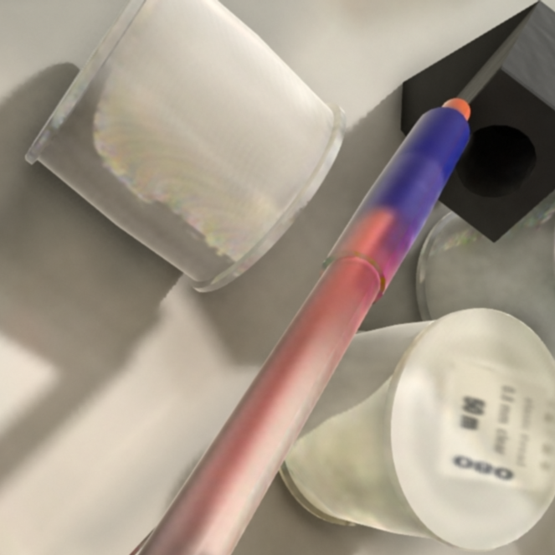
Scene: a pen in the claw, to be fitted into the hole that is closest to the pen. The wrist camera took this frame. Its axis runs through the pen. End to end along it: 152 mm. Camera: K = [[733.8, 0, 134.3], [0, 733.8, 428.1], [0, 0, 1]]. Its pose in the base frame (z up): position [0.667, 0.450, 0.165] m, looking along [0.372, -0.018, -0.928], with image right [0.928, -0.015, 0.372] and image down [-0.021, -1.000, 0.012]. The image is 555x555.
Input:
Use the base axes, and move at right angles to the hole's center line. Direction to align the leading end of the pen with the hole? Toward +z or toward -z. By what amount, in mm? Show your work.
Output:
Move to the right ≈ 11.5 mm, along [0.71, -0.48, 0.52]
Move further from the camera ≈ 11.1 mm, along [0.16, -0.61, -0.78]
z: 11.5 × 0.52 + 11.1 × -0.78 = -2.7 mm
Answer: -z, 2.7 mm
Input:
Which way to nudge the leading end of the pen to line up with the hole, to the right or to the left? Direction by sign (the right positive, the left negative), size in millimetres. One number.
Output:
+11.5
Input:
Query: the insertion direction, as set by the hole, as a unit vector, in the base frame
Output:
[0.69, 0.63, -0.35]
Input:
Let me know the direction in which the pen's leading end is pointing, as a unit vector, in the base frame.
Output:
[0.69, 0.63, -0.36]
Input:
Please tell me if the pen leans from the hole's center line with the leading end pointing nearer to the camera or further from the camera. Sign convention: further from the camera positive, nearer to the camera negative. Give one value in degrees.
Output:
+1
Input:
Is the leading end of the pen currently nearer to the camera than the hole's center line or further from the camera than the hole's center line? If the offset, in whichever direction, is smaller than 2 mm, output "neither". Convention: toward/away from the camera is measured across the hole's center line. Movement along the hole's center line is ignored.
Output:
nearer
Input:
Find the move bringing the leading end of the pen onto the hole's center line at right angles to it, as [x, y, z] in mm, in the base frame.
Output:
[9.9, -12.3, -2.6]
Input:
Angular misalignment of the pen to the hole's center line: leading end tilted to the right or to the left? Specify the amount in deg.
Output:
0 degrees
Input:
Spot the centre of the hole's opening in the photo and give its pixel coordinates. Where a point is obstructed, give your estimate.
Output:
(494, 162)
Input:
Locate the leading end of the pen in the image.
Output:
(456, 109)
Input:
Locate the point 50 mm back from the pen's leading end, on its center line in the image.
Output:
(379, 236)
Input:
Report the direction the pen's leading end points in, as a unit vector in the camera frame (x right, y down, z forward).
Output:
[0.49, -0.65, 0.58]
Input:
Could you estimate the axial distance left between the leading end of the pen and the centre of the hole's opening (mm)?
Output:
9.2 mm
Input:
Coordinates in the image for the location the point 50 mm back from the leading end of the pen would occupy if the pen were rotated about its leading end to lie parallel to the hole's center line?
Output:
(377, 238)
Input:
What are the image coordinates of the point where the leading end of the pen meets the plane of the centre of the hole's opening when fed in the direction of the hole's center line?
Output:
(468, 91)
